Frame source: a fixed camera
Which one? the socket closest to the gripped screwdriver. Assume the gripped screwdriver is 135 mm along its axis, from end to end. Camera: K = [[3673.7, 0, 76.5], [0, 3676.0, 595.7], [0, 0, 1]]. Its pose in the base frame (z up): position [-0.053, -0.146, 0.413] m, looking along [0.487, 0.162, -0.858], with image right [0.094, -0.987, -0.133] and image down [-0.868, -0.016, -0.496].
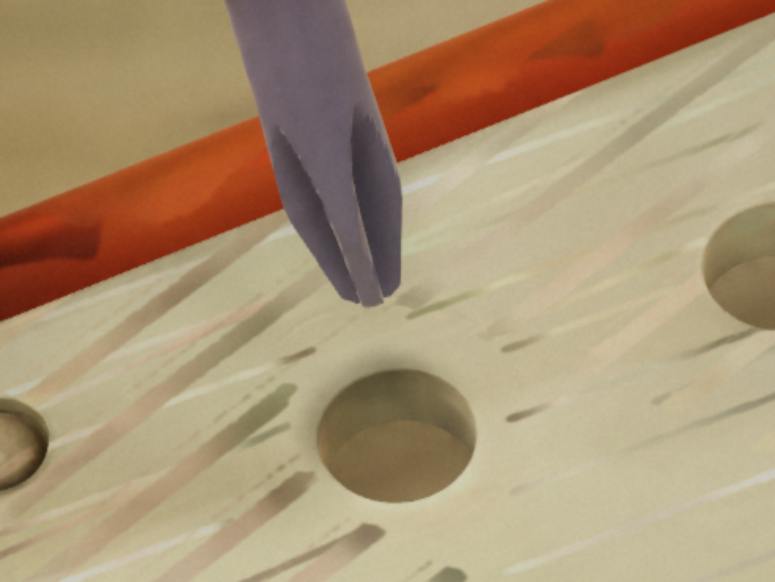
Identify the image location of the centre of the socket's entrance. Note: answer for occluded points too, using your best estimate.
(397, 434)

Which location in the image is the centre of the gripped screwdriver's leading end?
(372, 293)

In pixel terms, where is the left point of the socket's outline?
(318, 443)

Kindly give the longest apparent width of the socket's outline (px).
157

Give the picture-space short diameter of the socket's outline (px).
131

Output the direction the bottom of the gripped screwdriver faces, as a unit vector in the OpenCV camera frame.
[0.27, 0.67, 0.69]

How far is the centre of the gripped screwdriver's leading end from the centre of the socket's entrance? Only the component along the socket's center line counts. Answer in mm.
27.2 mm

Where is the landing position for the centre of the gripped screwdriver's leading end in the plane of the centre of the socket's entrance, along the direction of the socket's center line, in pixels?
(391, 458)

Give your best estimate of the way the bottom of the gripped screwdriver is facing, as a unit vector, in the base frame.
[-0.22, -0.17, -0.96]

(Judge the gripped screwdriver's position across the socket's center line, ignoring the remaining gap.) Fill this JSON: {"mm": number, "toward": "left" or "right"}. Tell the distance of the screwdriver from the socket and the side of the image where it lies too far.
{"mm": 0.8, "toward": "left"}

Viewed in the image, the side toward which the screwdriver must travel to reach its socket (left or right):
Right

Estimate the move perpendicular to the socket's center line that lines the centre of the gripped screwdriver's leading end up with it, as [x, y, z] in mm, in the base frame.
[2.6, -0.4, 0.0]

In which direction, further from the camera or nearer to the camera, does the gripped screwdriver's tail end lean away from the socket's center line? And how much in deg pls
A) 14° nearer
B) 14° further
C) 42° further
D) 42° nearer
B

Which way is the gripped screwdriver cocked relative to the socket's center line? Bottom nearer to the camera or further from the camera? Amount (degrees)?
14° nearer

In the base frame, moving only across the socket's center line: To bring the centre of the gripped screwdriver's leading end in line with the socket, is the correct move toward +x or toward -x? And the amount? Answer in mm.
2.6 mm +x

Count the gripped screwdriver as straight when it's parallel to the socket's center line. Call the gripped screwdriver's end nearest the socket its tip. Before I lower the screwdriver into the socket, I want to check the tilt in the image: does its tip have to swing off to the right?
No

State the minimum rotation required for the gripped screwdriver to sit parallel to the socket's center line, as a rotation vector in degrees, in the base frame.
[10, -13, 0]

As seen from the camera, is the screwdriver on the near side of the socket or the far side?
near
